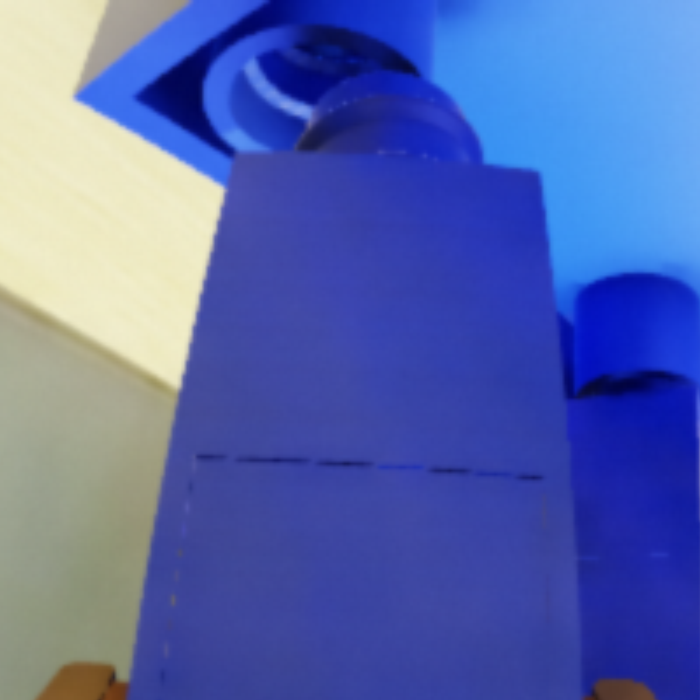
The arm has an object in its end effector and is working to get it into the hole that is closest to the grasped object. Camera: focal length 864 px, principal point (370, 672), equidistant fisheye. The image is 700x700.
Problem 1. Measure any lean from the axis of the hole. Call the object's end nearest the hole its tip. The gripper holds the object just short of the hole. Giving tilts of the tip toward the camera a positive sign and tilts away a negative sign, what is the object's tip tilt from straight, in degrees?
-12°
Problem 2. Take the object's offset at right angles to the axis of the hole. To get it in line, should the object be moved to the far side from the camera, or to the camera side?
To the far side from the camera, 6 mm.
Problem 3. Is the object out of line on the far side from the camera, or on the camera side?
On the camera side, 6 mm.
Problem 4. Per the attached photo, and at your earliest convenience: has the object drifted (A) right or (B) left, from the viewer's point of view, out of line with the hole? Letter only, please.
A
